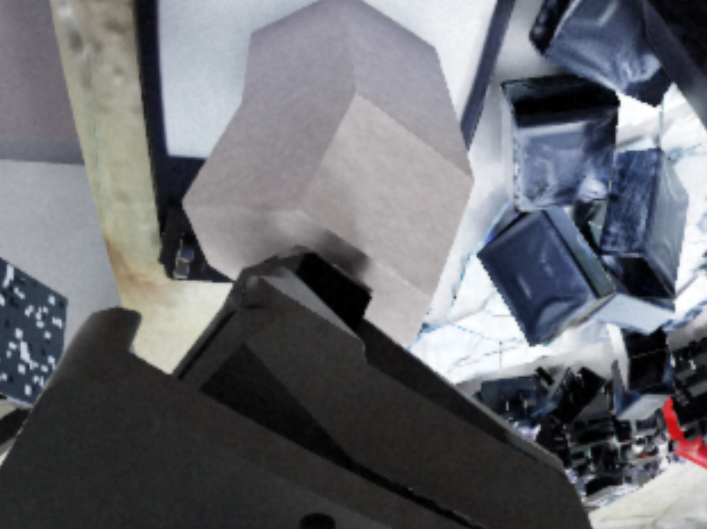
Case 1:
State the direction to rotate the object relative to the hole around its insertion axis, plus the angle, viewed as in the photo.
counterclockwise, 7°
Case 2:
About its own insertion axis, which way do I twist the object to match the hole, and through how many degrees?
Counterclockwise, through 7 degrees.
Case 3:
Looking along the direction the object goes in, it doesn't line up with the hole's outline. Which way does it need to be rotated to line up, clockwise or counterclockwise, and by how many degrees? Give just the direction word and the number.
counterclockwise 7
